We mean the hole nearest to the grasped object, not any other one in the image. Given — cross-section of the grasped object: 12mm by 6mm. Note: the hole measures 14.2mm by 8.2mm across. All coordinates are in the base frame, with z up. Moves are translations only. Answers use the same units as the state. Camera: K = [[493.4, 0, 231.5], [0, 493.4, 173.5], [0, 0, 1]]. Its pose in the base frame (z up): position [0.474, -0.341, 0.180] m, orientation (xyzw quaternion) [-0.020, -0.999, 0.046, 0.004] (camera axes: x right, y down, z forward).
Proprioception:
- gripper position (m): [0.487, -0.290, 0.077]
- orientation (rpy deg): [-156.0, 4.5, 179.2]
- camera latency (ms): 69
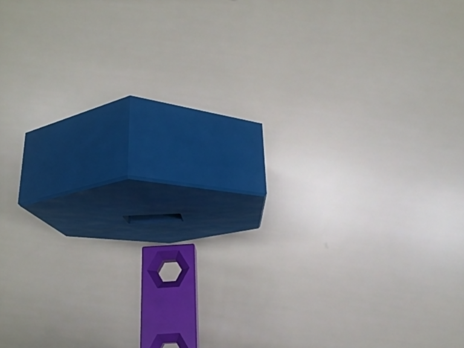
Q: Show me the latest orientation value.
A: [-156.0, 4.5, 179.2]
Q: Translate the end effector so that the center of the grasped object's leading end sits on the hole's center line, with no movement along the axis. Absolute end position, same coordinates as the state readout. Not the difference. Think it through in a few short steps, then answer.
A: Now at [0.487, -0.290, 0.077]
Move by [0.005, 0.001, -0.006]
x: 0.487 + 0.005 = 0.492
y: -0.290 + 0.001 = -0.289
z: 0.077 - 0.006 = 0.071
Final answer: [0.492, -0.289, 0.071]
